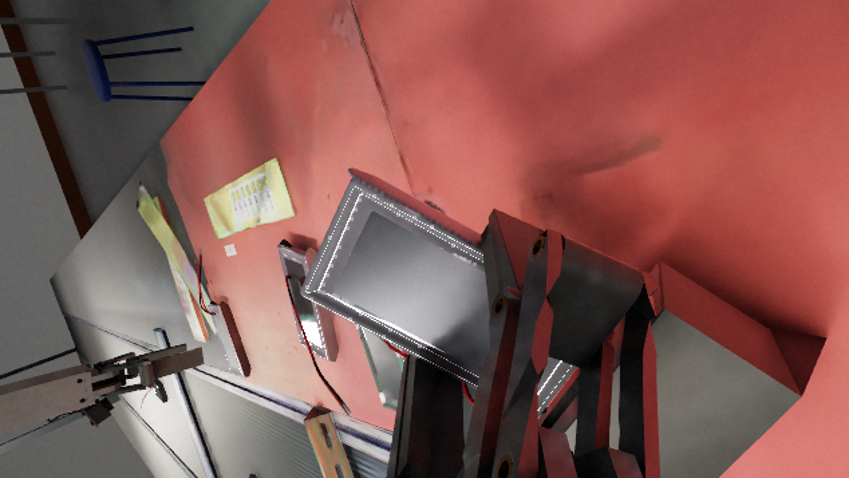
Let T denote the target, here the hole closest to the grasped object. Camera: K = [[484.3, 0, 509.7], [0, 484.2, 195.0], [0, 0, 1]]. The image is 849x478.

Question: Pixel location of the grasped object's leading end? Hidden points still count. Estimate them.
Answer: (579, 367)

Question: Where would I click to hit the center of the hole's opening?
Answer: (572, 392)

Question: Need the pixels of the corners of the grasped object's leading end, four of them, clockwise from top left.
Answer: (617, 314), (618, 321), (544, 416), (545, 408)

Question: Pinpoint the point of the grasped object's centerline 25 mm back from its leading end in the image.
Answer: (527, 338)

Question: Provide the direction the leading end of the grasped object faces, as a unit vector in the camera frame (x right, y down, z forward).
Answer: [0.87, 0.49, 0.06]

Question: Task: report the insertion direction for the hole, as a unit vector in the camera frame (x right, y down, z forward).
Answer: [0.84, 0.54, -0.09]

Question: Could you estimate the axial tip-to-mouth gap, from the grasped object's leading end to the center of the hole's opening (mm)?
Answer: 2

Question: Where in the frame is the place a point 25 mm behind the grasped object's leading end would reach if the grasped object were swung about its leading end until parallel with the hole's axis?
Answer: (528, 332)

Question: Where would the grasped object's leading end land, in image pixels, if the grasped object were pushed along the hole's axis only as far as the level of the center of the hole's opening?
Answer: (584, 370)

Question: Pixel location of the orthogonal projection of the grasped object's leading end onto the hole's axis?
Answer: (567, 389)

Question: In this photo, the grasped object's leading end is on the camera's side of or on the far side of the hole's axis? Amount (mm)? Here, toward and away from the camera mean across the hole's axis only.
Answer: Unclear from this view: somewhere between 8 mm to the camera's side and 2 mm to the far side. I'd look again from closer, or from another side.

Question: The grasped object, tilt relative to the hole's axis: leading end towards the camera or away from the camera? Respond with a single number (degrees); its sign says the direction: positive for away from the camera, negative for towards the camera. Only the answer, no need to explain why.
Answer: 8

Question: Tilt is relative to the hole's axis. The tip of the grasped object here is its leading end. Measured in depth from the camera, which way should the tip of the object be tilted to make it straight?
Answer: Toward the camera

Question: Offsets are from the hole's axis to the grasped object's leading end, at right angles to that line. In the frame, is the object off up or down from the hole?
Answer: up

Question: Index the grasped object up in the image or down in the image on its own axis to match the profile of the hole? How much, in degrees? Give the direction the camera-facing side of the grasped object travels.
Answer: 1 deg down

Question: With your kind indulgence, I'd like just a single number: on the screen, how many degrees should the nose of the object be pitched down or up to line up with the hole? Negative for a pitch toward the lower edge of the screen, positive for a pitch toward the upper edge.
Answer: -5°

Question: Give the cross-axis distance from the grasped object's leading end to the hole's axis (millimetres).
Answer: 10
